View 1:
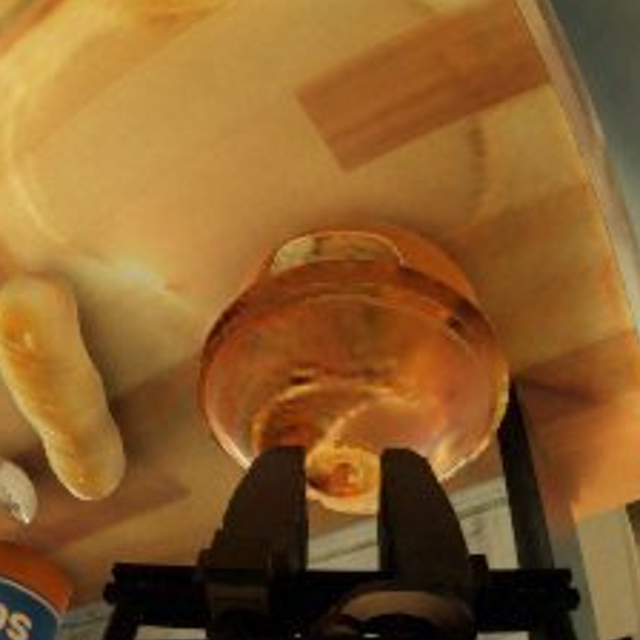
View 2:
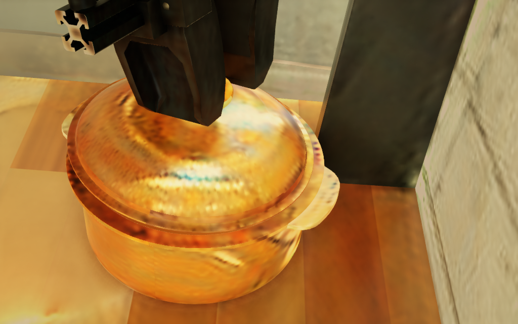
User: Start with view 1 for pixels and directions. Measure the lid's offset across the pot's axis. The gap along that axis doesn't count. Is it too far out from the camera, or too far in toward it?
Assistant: Too far in toward the camera, 1 mm.
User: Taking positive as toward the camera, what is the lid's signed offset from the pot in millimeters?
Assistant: +1 mm
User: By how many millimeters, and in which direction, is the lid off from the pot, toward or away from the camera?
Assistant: 1 mm toward the camera
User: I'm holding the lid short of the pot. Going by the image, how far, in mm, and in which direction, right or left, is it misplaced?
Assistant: 1 mm, left
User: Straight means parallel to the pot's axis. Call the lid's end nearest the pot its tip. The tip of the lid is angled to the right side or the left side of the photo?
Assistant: It is angled to the left side.
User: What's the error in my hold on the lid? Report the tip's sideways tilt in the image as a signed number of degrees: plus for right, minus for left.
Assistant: -2°
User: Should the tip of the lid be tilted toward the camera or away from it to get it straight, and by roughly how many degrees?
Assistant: Away from the camera, 4°
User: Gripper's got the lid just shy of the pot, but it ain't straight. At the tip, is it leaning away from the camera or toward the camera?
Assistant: Toward
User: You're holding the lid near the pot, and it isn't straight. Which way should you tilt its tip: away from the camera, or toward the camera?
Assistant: away
